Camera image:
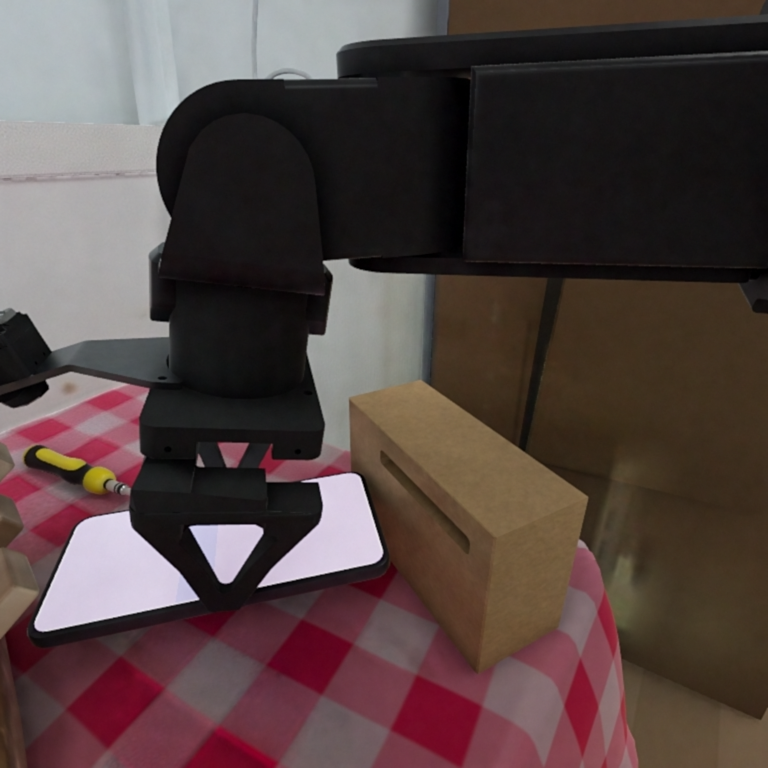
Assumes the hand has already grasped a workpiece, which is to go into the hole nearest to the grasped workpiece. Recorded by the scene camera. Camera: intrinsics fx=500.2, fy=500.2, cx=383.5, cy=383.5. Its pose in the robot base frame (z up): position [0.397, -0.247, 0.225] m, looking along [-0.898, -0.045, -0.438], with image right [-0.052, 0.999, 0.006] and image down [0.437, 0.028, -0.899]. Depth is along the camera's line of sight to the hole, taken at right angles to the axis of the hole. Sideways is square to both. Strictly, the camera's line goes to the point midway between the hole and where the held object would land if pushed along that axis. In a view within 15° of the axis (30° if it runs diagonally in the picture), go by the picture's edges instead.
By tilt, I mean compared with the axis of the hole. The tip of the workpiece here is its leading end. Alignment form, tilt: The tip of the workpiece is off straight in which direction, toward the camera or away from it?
The tip is off straight by 13° toward the camera.
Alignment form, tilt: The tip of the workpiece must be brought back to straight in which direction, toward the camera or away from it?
The tip must be brought back 13° away from the camera.
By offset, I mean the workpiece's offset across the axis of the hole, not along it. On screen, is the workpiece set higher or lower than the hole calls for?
lower
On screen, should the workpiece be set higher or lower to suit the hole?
higher
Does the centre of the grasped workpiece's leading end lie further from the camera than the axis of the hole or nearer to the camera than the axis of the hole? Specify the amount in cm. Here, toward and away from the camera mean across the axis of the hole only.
Further, 4.11 cm
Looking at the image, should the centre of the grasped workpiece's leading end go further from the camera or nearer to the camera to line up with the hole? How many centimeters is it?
Nearer, 4.11 cm
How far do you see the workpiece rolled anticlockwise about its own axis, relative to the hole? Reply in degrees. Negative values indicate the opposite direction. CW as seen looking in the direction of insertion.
-1
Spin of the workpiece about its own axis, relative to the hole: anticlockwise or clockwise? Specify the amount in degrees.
Clockwise, 1°
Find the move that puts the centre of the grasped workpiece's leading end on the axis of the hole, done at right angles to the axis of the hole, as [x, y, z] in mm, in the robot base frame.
[23.8, 14.8, 30.1]
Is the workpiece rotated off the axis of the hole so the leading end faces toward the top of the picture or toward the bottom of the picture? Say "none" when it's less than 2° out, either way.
Down
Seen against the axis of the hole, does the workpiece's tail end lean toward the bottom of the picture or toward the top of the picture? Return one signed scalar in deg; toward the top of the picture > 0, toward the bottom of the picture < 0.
9
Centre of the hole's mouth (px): [419, 495]
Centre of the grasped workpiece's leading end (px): [376, 515]
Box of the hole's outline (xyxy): [380, 452, 469, 552]
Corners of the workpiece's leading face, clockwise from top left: [364, 472], [391, 557], [392, 568], [365, 482]
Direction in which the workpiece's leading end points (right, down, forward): [0.97, -0.14, 0.18]
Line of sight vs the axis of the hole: 64°
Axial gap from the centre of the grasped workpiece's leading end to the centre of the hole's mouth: 0.86 cm
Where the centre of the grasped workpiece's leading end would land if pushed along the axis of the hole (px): [390, 510]
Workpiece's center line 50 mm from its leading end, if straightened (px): [290, 547]
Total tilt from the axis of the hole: 16°
